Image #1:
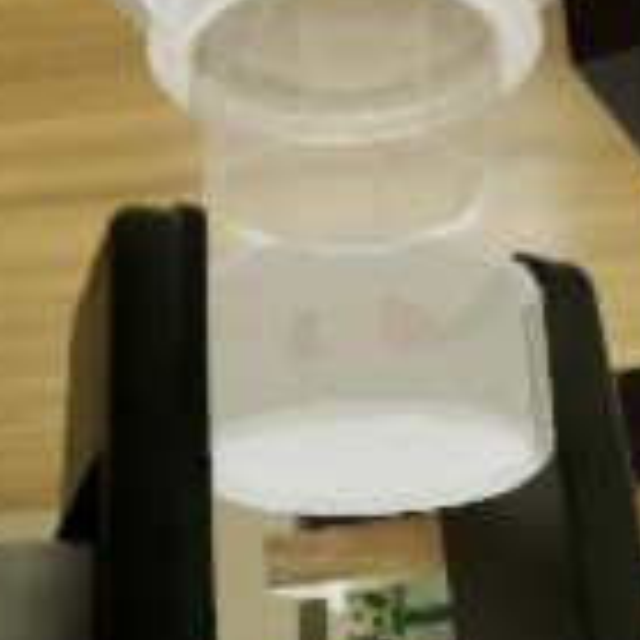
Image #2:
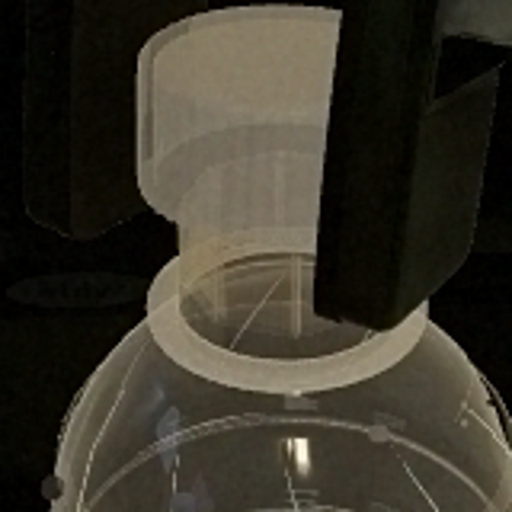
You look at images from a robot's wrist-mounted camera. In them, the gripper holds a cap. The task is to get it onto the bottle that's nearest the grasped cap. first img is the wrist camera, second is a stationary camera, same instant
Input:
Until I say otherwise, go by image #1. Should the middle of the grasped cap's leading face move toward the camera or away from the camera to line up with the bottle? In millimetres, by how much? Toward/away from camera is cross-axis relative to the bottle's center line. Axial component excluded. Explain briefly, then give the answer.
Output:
Image #1: leading end at (356, 305), bottle at (347, 196)
Image #2: leading end at (281, 175), bottle at (287, 200)
Let g be the gap along the axis, d the offset away from image #1's camera, and s the offset to the right in image #1
s ≈ 0.3 mm
In image #1 it looks 8.8 mm out along the axis: 0.91 g + 0.42 d = 8.8
In image #2 it looks 2.5 mm out along the axis: 0.87 g - 0.49 d - 0.07 s = 2.5
Solving: g = 6.6 mm, d = 6.6 mm
Answer: Toward, 6.6 mm
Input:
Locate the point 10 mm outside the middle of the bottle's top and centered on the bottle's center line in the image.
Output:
(352, 317)
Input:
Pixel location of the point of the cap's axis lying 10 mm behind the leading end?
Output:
(361, 426)
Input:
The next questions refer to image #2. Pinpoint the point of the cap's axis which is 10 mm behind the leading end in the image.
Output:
(285, 82)
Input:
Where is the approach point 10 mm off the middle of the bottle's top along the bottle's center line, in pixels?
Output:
(290, 116)
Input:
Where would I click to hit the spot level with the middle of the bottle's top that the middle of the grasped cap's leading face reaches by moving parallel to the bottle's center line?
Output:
(280, 231)
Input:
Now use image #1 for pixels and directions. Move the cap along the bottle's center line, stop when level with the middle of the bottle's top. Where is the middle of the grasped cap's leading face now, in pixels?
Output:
(352, 230)
